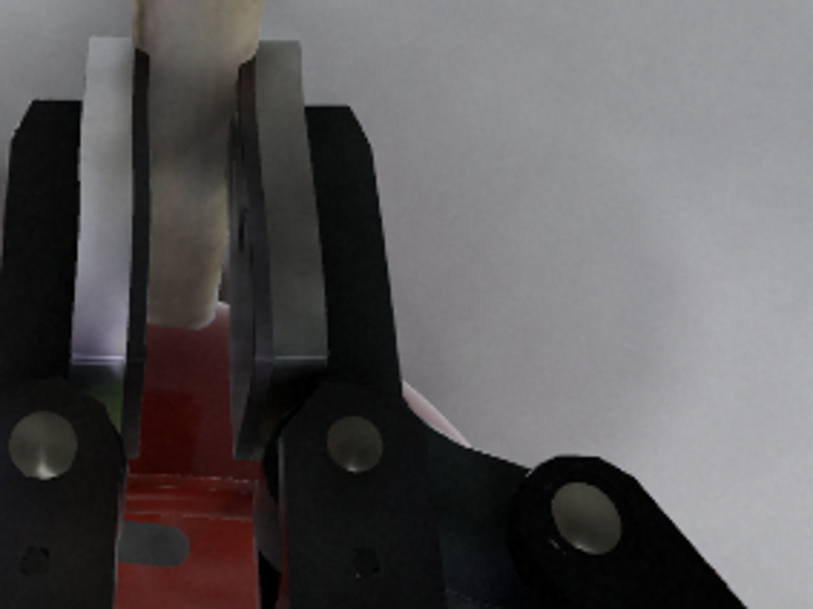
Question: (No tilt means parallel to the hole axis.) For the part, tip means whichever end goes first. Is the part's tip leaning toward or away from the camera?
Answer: It's leaning away from the camera.
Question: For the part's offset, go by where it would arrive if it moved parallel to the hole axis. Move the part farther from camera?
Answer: No
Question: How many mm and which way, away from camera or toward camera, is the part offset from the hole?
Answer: 9 mm away from the camera.
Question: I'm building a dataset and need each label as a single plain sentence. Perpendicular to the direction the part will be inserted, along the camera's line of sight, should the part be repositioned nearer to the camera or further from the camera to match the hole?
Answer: It should be repositioned nearer to the camera.
